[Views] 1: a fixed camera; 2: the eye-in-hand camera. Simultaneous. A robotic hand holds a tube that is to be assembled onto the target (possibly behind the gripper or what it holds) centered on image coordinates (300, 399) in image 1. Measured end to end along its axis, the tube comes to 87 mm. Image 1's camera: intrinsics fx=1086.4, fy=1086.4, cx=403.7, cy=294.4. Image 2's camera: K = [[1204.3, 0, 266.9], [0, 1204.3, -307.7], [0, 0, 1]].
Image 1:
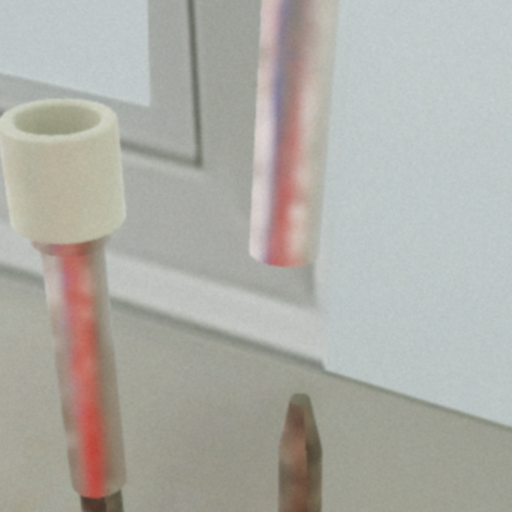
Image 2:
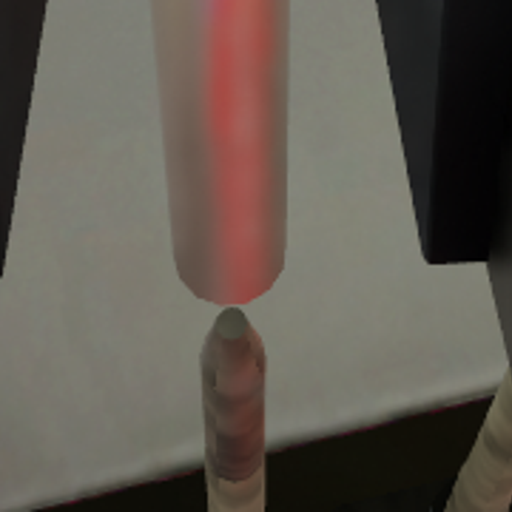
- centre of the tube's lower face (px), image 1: (284, 252)
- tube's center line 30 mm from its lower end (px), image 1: (295, 81)
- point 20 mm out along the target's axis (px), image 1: (300, 309)
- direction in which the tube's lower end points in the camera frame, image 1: [-0.11, 0.90, 0.43]
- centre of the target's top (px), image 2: (231, 323)
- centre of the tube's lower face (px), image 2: (229, 249)
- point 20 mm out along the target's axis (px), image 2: (230, 258)
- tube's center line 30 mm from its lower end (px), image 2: (223, 77)
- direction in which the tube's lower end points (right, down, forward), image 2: [0.00, 0.80, 0.60]
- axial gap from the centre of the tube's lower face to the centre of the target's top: 33.8 mm
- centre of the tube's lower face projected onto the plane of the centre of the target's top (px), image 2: (232, 362)
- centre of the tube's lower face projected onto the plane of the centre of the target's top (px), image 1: (284, 410)
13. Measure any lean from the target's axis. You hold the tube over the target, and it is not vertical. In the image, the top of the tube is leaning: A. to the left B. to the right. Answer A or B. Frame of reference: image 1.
B
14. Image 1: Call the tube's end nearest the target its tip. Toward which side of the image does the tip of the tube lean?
Left
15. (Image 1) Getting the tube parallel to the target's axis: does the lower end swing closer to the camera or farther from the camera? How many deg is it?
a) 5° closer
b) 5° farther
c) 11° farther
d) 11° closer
b
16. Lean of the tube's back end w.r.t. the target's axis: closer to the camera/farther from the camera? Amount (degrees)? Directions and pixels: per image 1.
farther, 5°
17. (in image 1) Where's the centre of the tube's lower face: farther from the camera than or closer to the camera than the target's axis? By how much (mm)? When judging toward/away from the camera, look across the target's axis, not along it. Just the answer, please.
closer, 3.6 mm
